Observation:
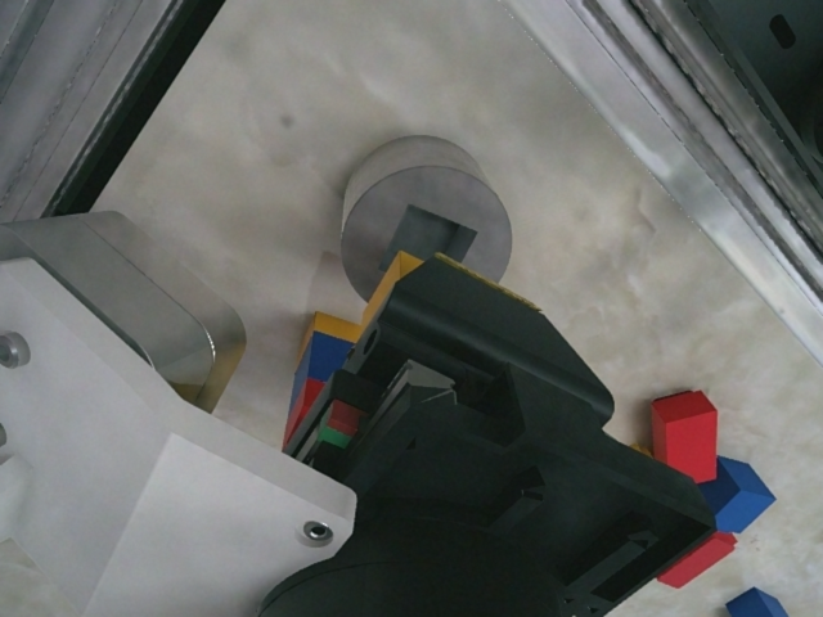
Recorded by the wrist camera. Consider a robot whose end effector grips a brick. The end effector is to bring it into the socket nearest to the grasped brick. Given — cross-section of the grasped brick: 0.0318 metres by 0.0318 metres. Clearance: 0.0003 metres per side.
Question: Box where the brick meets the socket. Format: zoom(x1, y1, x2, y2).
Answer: zoom(290, 160, 530, 400)
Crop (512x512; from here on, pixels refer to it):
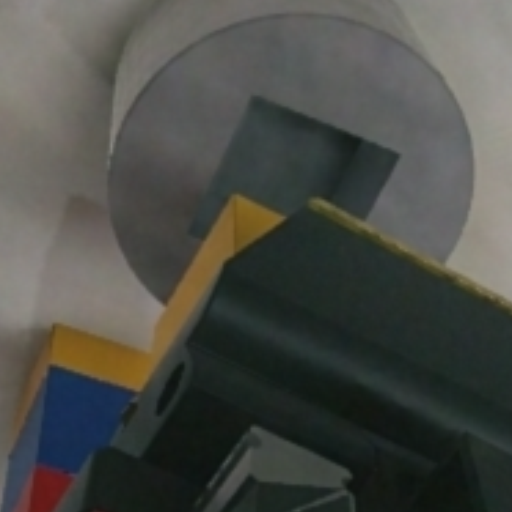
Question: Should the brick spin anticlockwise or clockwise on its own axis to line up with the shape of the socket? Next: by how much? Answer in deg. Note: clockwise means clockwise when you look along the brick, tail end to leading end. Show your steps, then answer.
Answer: Across its leading end, its midline runs from (192, 262) to (343, 332)
Matched to the socket, that would run from (189, 267) to (346, 327)
So it's rolled about 4° clockwise
=> 4 degrees anticlockwise
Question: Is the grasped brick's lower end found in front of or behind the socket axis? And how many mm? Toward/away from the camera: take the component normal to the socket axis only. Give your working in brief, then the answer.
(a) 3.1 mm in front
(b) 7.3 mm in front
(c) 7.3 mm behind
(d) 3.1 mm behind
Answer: Leading end at (269, 297), socket at (292, 194)
Gap along the axis ≈ 25.4 mm
Pushed straight in, it lands at (258, 234)
Its miss has a component of 32.2 px away from the viewer
Scale that way ≈ 4.44 px/mm
Offset = 32.2 / 4.44 = 7.3 mm
=> c
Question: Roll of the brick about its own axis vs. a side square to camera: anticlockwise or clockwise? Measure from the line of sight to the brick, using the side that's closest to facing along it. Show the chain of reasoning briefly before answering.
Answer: Across its leading end, its midline runs from (192, 262) to (343, 332)
Square to the camera, that would run from (183, 302) to (355, 293)
So it's rolled about 32° clockwise
=> clockwise
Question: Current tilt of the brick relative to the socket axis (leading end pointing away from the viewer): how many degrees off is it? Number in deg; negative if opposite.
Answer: 0
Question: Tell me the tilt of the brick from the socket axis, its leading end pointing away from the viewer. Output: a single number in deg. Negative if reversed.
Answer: 0
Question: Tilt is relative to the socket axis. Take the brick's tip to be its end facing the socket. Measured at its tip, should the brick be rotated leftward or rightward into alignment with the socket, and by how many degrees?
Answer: Leftward, 3°
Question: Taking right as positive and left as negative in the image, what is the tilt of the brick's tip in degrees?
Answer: 3°
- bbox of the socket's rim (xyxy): [186, 93, 402, 286]
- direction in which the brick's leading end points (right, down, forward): [-0.02, -0.53, 0.85]
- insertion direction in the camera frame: [-0.08, -0.52, 0.85]
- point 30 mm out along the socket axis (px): (310, 267)
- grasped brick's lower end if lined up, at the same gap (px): (307, 255)
